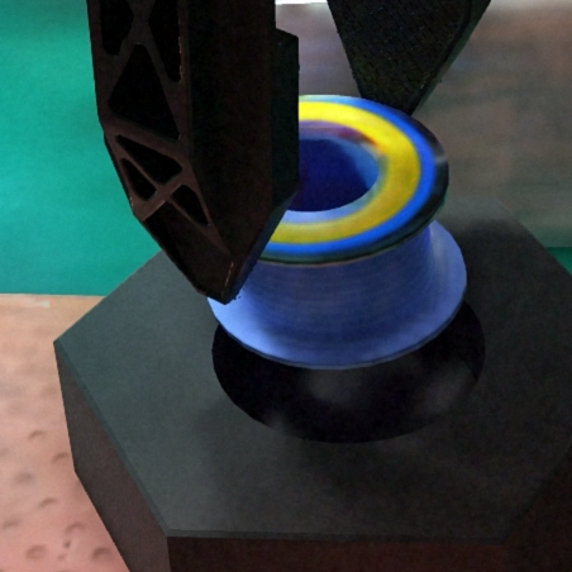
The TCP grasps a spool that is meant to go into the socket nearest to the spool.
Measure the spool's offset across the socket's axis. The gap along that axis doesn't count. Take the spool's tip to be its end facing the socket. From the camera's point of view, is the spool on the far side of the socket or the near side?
The far side
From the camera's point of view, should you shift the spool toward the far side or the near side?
The near side
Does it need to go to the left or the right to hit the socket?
right
